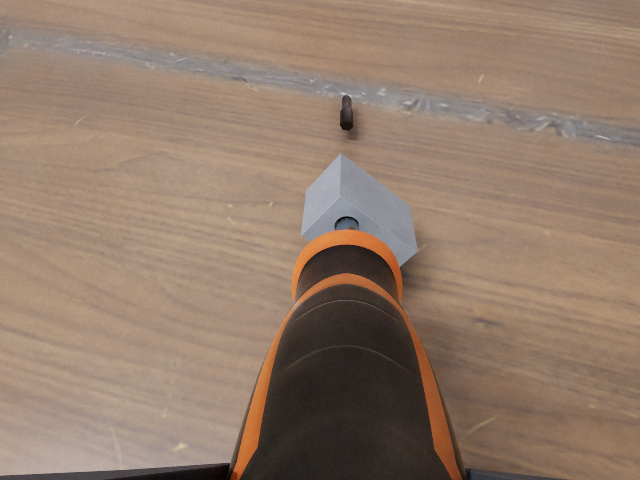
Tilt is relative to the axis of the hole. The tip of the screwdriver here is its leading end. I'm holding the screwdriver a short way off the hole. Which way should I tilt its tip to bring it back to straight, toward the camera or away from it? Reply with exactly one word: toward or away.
toward

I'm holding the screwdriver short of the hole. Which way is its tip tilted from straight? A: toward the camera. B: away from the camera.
B
